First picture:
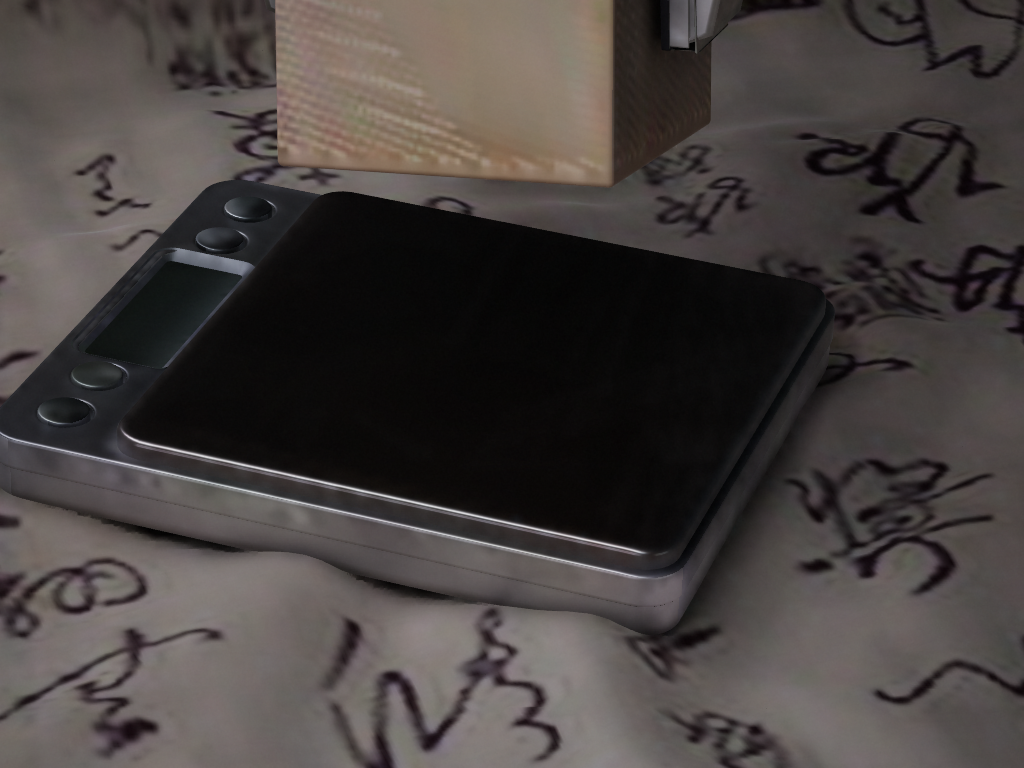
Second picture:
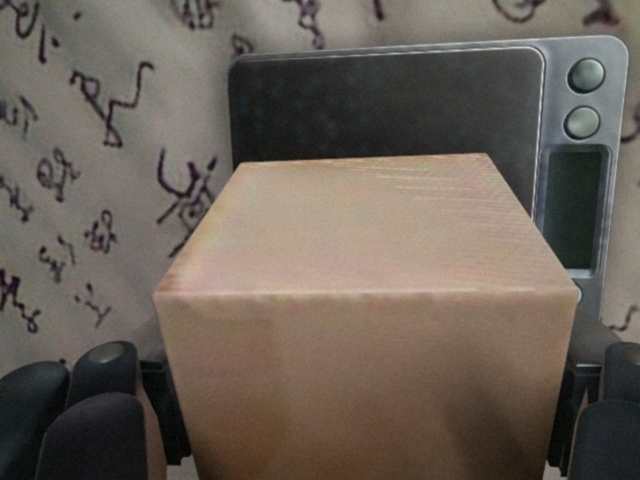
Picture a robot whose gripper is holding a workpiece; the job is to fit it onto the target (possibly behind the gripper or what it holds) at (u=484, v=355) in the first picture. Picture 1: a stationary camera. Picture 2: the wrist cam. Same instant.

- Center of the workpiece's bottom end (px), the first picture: (499, 145)
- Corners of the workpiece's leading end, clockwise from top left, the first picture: (275, 166), (397, 105), (712, 124), (613, 189)
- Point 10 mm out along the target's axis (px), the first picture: (487, 305)
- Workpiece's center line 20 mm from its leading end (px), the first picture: (499, 31)
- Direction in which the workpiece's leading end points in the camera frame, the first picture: [0.00, 0.97, 0.25]
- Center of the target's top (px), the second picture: (375, 210)
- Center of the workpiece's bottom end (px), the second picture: (363, 263)
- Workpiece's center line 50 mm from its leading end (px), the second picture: (362, 401)
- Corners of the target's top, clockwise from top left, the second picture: (224, 59), (548, 41), (524, 361), (243, 339)
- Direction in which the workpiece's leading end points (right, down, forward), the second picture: [0.08, -0.46, 0.88]
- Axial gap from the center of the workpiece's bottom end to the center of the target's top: 38 mm
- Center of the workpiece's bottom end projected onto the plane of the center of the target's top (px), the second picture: (379, 232)
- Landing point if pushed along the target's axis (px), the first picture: (490, 335)
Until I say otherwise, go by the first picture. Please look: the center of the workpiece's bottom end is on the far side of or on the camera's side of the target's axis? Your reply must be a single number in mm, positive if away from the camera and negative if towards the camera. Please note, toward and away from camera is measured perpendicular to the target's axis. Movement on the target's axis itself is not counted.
7
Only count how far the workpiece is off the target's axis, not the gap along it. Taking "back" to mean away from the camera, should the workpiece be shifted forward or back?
forward
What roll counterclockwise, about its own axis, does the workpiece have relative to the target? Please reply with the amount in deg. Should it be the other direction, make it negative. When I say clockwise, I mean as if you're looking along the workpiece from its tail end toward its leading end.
0.3
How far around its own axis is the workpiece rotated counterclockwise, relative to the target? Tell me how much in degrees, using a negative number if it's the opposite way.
0.3
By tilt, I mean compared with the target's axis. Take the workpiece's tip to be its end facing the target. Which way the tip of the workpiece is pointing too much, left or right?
It points too much to the right.
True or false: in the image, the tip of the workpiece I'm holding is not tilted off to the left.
True
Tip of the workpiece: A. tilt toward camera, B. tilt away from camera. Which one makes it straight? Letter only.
B
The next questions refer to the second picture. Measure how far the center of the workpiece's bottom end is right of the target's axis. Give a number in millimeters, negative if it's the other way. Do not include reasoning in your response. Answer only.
2
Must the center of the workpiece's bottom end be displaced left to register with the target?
Yes
